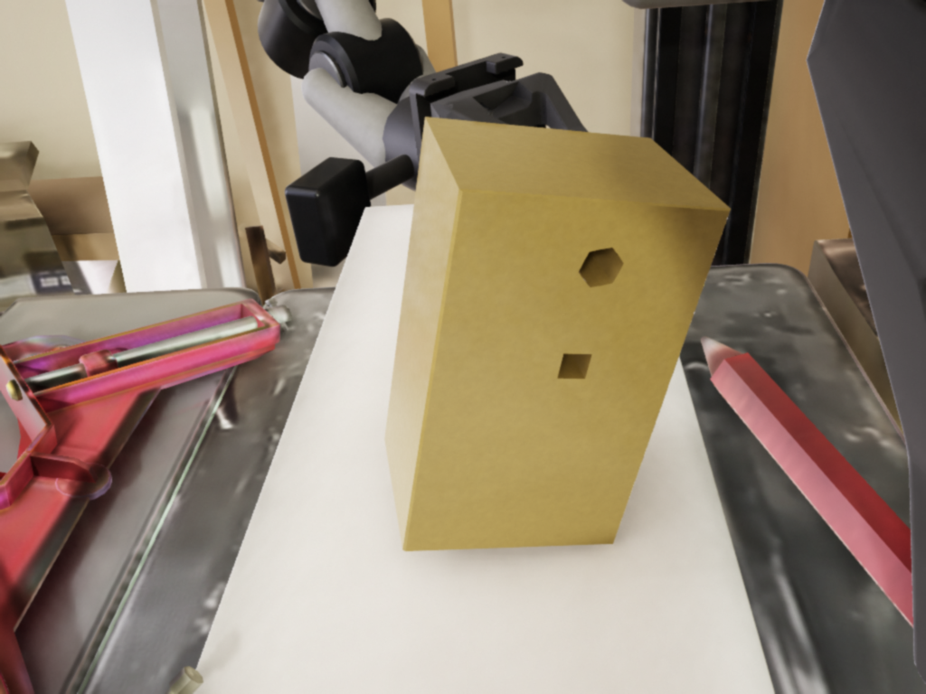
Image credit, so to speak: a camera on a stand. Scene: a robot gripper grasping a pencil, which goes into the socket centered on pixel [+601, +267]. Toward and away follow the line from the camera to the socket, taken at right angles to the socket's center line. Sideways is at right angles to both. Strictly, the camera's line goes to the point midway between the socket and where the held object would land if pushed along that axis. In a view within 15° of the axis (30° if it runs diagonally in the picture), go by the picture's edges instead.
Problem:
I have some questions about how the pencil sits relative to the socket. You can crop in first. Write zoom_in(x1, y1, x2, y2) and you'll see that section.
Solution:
zoom_in(520, 180, 860, 520)
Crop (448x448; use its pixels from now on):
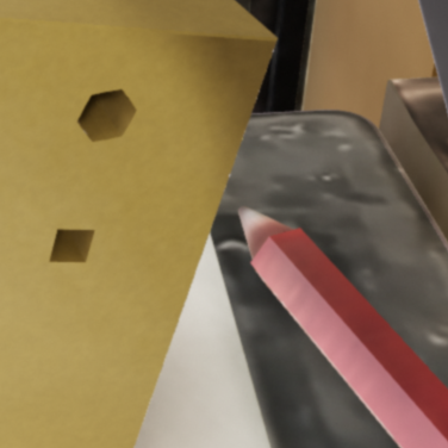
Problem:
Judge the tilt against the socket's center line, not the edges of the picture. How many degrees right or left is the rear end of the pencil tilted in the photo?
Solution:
2° right.
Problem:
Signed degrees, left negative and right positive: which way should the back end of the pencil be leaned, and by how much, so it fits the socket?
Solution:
-2°
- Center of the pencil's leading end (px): x=240, y=207
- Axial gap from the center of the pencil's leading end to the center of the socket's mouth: 22.8 mm
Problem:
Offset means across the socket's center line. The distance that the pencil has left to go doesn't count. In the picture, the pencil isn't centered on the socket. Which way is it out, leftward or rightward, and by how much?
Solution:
Rightward, 7.0 mm
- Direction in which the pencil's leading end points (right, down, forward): [-0.28, -0.59, 0.75]
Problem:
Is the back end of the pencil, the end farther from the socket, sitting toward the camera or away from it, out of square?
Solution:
Away from it
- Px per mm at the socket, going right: 7.0
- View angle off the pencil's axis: 50°
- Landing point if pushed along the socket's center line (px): x=174, y=125
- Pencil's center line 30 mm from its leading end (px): x=378, y=366
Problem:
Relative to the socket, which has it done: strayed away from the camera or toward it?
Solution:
away
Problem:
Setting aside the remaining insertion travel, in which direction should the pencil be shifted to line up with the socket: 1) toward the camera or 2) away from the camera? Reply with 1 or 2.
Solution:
1
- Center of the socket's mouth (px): x=107, y=115
